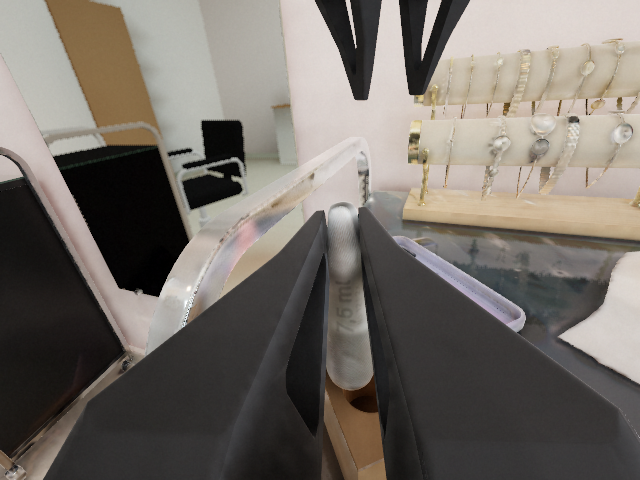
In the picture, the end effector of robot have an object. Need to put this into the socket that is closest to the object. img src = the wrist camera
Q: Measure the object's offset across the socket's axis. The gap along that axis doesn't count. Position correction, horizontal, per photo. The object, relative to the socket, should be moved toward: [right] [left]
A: Right

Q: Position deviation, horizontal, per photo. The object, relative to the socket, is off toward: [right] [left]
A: Left

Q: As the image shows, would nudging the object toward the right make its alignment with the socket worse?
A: No

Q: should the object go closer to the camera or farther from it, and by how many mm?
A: closer to the camera, 7 mm

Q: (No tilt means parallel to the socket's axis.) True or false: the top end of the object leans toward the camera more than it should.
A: True
